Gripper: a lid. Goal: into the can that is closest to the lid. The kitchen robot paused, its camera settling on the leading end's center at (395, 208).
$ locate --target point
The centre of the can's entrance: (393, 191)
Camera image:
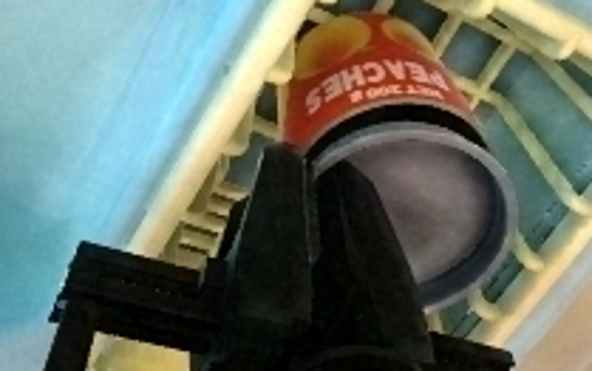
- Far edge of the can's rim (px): (416, 264)
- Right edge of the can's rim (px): (492, 158)
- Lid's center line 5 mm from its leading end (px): (398, 221)
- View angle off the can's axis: 44.2°
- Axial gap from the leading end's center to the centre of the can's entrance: 3 mm
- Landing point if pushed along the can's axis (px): (392, 200)

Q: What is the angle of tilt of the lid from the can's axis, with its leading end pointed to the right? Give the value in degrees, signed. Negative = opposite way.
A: 3.7

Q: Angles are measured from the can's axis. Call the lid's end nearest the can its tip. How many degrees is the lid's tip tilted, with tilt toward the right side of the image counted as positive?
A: 3.7°

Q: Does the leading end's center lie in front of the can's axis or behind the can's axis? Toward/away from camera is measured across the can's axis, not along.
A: Behind

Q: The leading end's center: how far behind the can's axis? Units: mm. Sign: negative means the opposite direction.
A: 3

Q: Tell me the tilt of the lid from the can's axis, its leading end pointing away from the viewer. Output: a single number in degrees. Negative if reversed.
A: 1.3
